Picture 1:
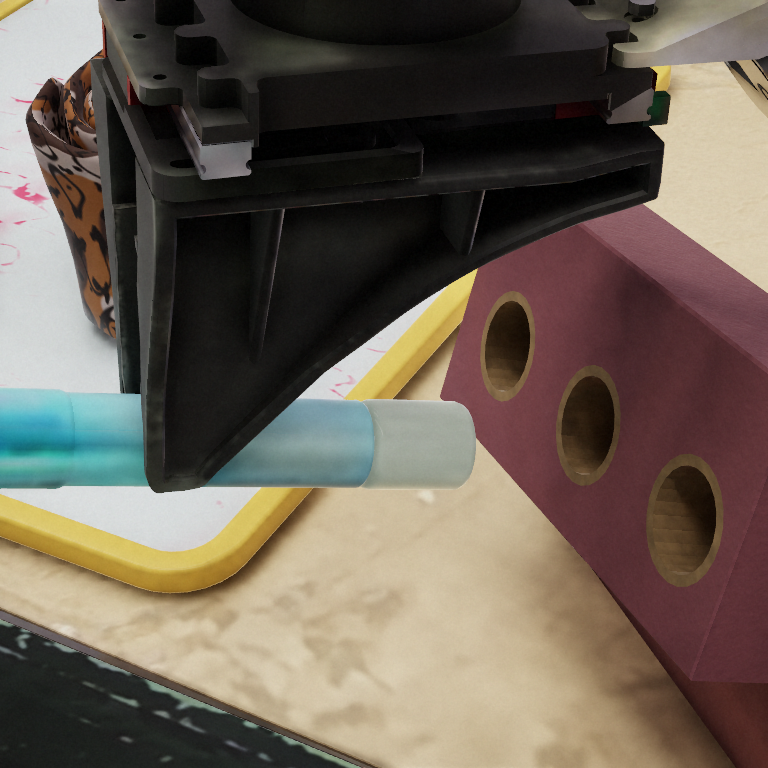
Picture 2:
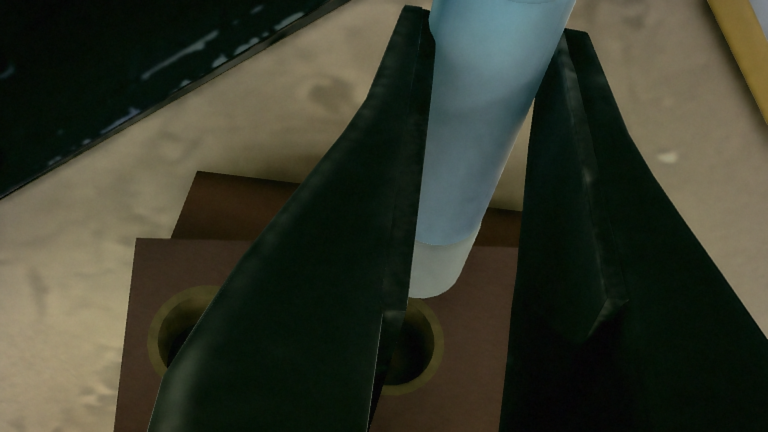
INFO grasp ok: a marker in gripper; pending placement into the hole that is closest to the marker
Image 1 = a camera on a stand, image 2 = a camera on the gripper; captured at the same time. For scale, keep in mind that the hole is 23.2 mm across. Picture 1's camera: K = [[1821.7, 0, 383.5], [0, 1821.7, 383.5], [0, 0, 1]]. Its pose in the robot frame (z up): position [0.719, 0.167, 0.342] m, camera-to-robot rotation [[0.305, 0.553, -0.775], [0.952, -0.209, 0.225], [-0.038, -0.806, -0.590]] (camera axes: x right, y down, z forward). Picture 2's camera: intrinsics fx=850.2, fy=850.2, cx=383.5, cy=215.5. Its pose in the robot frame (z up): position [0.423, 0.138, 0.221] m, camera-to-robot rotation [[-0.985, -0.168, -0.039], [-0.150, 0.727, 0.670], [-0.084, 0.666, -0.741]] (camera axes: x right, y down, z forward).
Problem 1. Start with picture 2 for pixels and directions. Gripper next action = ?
Swing the marker's back end 5° closer to the camera, pivoting on its leading end. Shift the marker 10 mm closer to the camera. Then slide it straight in.
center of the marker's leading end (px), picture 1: (460, 445)
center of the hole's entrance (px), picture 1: (587, 425)
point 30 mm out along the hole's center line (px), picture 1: (474, 413)
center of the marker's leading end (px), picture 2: (416, 261)
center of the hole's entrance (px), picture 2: (389, 340)
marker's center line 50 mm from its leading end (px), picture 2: (458, 132)
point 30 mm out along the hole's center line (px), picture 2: (404, 299)
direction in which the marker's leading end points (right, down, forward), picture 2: [-0.12, 0.51, 0.85]
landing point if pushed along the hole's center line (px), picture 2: (400, 305)
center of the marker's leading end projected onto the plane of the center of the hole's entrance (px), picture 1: (569, 455)
